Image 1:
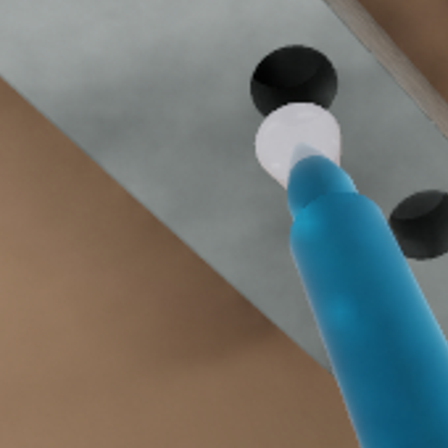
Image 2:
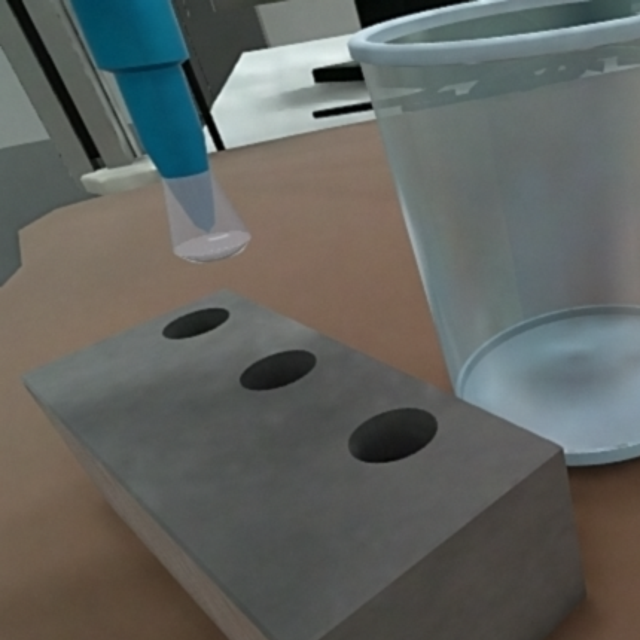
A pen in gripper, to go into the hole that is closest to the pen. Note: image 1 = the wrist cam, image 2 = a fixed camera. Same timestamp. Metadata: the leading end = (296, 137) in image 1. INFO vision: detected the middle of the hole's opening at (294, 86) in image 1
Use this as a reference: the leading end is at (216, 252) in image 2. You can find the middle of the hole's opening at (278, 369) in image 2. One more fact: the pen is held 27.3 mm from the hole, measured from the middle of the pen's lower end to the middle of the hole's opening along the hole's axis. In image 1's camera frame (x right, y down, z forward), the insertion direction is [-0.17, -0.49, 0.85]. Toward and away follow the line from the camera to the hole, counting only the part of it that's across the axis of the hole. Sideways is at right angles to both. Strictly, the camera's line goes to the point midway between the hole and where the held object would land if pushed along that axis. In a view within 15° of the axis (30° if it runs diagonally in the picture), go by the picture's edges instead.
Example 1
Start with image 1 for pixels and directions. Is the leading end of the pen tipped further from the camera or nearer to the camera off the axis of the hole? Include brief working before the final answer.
Leading end at (296, 137)
50 mm back along its center line: (360, 287)
If it were straight, that would be at (344, 301)
The difference has a component of 8.1 px nearer to the camera
At about 5.75 px/mm, that's 8.1 / 5.75 = 1.4 mm
Its tail end leans asin(1.4 / 50) = 2° that way, so its leading end points further from the camera
So: further

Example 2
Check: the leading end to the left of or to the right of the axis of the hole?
left

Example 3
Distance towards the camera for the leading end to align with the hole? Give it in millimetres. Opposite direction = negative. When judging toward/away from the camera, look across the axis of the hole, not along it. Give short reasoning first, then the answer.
Image 1: leading end at (296, 137), hole at (294, 86)
Image 2: leading end at (216, 252), hole at (278, 369)
Let g be the gap along the axis, d the offset away from image 1's camera, and s the offset to the right in image 1
s ≈ -2.4 mm
In image 1 it looks 8.6 mm out along the axis: 0.45 g + 0.89 d + 0.01 s = 8.6
In image 2 it looks 26.4 mm out along the axis: 0.9 g - 0.43 d - 0.04 s = 26.4
Solving: g = 27.3 mm, d = -4.1 mm
So: -4.1

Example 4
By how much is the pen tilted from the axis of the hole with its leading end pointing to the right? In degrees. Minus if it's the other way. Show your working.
Leading end at (296, 137)
50 mm back along its center line: (360, 287)
If it were straight, that would be at (344, 301)
The difference has a component of 19.1 px to the right
At about 7.08 px/mm, that's 19.1 / 7.08 = 2.7 mm
Its tail end leans asin(2.7 / 50) = 3° that way, so its leading end points to the left
So: -3

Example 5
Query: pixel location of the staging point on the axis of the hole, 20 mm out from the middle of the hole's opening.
(309, 133)

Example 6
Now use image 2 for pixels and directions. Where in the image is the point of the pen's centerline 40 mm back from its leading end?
(132, 30)

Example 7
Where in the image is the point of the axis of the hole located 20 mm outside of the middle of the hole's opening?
(243, 288)

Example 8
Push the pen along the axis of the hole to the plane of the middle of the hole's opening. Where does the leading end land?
(266, 364)

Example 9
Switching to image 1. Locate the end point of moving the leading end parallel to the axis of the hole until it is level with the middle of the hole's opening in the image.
(276, 71)
